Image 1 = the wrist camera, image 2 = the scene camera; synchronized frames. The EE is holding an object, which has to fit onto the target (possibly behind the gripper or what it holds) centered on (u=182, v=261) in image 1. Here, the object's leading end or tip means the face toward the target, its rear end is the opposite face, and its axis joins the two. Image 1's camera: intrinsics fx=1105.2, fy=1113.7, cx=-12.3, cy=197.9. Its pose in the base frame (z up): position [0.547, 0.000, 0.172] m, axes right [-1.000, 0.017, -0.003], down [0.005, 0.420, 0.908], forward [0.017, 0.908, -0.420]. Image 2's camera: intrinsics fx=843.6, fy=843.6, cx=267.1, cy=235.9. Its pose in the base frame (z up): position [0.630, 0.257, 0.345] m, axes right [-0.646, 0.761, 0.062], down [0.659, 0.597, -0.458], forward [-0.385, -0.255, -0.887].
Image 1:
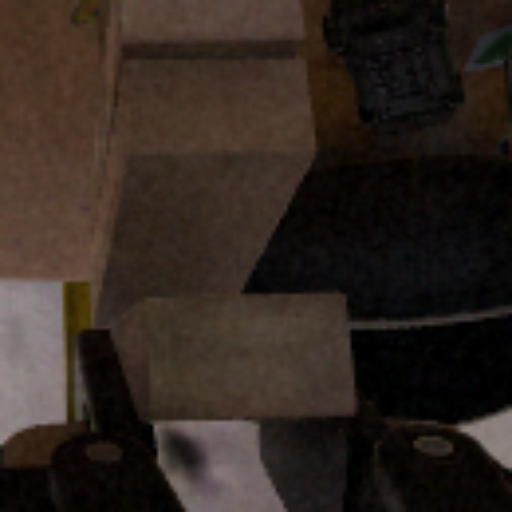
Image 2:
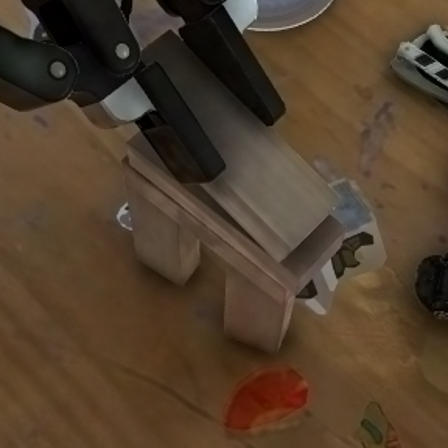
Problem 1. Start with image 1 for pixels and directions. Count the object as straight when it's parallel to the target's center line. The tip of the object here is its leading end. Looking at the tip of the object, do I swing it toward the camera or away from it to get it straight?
Away
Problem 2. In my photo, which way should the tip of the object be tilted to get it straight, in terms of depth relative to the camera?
Away from the camera
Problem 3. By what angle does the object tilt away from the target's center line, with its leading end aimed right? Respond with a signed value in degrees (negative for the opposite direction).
1
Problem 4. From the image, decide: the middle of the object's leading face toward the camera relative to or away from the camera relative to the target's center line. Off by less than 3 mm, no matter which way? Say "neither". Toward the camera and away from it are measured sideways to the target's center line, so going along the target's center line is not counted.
toward
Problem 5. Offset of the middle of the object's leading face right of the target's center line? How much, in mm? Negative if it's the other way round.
0
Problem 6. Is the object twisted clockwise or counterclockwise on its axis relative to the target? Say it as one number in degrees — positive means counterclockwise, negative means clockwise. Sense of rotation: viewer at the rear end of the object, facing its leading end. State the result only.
-1
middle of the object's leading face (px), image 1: [186, 321]
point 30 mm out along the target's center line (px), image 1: [197, 447]
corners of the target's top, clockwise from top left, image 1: [126, 153], [322, 152], [220, 334], [88, 334]
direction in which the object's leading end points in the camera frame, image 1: [-0.03, -0.98, 0.20]
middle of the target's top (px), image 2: [234, 183]
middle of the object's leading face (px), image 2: [219, 155]
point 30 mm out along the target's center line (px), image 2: [237, 131]
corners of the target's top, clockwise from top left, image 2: [123, 141], [176, 96], [349, 227], [299, 280]
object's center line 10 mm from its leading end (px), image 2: [226, 142]
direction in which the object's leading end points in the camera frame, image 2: [-0.26, 0.32, 0.91]
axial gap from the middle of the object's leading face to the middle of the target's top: 12 mm
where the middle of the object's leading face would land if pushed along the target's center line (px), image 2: [219, 175]
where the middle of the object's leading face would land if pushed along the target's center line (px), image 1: [180, 247]
